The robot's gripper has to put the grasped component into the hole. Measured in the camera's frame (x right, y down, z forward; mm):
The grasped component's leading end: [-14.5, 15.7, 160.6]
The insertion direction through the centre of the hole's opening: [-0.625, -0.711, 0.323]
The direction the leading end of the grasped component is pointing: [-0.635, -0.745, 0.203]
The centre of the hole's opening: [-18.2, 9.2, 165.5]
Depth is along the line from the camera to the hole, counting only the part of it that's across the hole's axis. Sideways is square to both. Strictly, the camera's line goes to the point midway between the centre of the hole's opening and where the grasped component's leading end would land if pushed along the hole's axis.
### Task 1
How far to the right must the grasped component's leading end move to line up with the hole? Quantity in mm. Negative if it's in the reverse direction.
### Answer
1.8
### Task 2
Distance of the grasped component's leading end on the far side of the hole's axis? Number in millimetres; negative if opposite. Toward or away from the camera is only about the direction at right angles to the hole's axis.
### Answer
-2.1
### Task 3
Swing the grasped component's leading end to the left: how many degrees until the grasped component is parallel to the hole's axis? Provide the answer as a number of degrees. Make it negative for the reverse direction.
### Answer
0
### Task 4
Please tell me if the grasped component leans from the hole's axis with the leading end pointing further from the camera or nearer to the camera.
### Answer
Nearer
